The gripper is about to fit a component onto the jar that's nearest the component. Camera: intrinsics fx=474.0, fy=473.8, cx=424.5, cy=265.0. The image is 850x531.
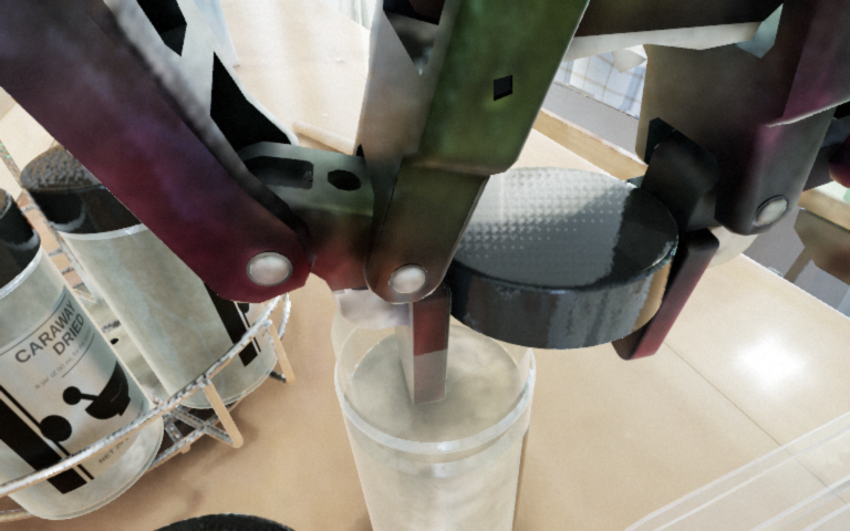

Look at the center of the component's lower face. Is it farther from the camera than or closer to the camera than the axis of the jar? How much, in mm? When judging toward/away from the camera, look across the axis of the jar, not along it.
Farther, 9 mm
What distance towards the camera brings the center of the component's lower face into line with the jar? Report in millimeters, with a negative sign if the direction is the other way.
9
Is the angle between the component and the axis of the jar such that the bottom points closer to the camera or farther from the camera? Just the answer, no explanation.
Closer
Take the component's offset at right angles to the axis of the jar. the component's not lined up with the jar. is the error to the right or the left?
to the right
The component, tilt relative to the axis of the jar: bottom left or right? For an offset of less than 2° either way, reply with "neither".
neither
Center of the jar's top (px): (431, 317)
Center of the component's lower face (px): (540, 269)
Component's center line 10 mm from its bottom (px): (544, 226)
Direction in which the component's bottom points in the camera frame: [0.07, 0.81, 0.58]
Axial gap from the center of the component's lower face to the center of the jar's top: 5 mm
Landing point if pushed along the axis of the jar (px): (538, 290)
